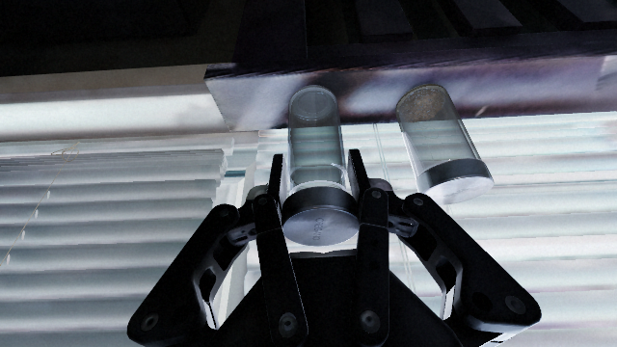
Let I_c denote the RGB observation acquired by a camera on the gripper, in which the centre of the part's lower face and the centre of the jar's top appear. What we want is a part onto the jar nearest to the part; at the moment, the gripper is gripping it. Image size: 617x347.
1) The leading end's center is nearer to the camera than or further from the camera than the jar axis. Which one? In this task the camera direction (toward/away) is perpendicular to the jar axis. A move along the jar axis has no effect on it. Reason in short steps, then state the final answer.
Leading end at [319, 209], jar at [318, 194]
Gap along the axis ≈ 16.0 mm
Pushed straight on, it lands at [318, 185]
Its miss has a component of 8.7 px nearer to the camera
Scale that way ≈ 0.69 px/mm
Offset = 8.7 / 0.69 = 12.6 mm
So: Nearer

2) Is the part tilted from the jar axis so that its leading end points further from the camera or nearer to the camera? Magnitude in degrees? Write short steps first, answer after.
Leading end at [319, 209]
10 mm back along its center line: [320, 224]
If it were straight, that would be at [320, 225]
The difference has a component of 1.1 px nearer to the camera
At about 0.56 px/mm, that's 1.1 / 0.56 = 2.0 mm
Its back end leans asin(2.0 / 10) = 12° that way, so its leading end points further from the camera
So: 12 degrees further
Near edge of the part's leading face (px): [318, 185]
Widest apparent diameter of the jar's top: 57 px
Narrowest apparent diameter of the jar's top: 25 px
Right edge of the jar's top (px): [346, 192]
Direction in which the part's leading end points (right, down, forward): [-0.02, -0.74, 0.67]
